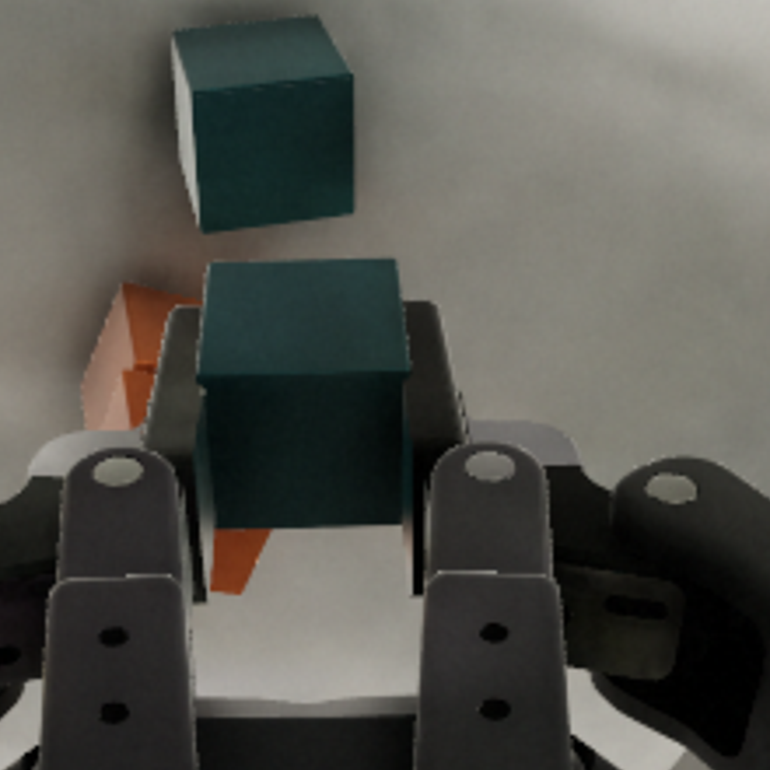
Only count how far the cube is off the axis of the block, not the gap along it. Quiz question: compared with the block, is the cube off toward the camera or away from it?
Away from it

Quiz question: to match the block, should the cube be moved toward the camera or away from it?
Toward it

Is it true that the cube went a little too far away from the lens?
Yes

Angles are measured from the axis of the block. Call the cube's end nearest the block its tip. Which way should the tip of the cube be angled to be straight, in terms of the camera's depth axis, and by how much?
Toward the camera, 4°

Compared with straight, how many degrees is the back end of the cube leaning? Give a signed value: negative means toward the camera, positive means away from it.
-4°

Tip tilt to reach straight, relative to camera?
4° toward the camera.

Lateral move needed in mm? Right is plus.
5.7 mm

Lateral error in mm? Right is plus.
-5.7 mm

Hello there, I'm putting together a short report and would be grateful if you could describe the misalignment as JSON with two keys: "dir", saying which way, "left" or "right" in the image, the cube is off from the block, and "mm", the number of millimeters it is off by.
{"dir": "left", "mm": 5.7}

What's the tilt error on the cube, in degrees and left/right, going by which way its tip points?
11° right

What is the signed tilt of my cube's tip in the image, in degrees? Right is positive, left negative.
11°
